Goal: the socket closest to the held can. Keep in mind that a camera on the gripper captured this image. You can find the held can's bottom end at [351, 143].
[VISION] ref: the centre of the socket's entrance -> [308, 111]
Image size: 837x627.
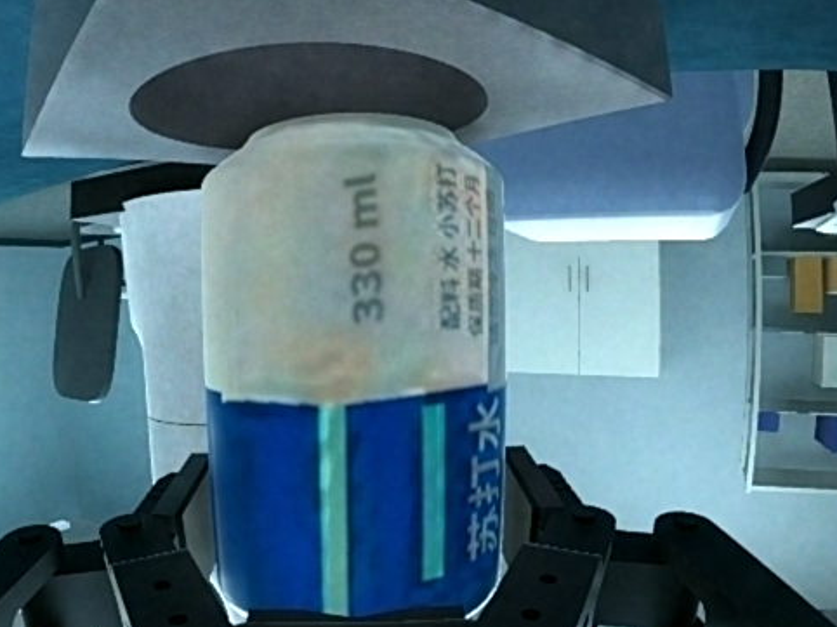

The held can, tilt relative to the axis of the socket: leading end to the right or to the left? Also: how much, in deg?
0°

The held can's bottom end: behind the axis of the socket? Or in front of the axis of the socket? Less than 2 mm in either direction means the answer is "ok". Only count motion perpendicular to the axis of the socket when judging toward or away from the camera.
behind

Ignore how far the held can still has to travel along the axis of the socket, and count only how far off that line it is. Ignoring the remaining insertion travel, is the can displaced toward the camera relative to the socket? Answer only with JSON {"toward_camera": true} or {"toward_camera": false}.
{"toward_camera": false}

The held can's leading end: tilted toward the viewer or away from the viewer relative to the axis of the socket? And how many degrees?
0°

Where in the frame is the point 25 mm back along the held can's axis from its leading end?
[353, 253]

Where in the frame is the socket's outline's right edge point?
[483, 112]

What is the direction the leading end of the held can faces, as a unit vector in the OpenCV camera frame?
[-0.02, -0.99, -0.10]

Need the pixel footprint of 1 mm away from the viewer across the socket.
1.6

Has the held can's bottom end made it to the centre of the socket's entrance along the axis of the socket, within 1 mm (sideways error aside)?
yes

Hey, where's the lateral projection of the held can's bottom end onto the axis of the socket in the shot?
[308, 115]

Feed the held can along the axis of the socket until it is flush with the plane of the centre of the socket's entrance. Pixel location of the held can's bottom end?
[351, 140]
